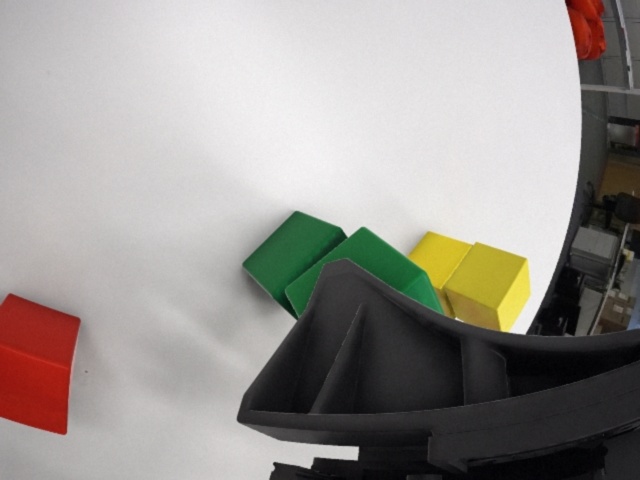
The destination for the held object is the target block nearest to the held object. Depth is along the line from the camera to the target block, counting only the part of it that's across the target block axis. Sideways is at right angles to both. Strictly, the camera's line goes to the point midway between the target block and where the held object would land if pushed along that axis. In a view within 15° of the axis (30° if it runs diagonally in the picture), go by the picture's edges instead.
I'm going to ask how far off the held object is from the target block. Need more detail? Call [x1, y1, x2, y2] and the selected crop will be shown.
[190, 120, 430, 360]
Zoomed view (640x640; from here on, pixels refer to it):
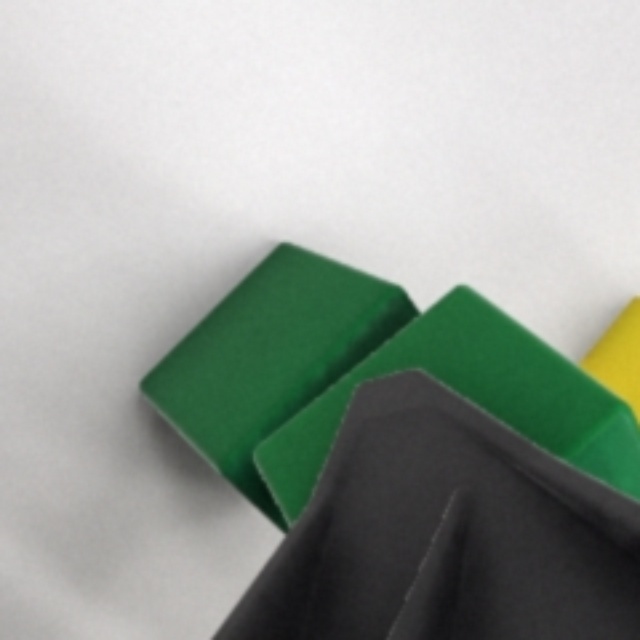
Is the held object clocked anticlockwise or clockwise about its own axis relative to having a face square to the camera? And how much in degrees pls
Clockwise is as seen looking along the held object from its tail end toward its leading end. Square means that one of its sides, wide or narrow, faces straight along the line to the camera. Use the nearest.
clockwise, 3.3°
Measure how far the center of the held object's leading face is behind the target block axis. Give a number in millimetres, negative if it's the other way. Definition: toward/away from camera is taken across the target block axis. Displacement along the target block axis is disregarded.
0.6
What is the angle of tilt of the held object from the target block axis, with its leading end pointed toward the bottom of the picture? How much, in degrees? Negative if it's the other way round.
-10.7
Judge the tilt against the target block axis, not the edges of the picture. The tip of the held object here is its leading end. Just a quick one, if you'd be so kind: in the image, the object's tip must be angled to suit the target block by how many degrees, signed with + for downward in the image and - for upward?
+10.7°
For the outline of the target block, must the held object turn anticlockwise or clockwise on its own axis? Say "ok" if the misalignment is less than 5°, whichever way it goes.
ok
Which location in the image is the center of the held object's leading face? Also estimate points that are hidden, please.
(416, 444)
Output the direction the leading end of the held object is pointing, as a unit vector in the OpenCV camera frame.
[-0.38, -0.39, 0.84]
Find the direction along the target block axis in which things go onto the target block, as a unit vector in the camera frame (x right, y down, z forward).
[-0.52, -0.25, 0.82]
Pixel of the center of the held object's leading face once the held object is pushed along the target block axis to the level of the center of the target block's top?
(397, 432)
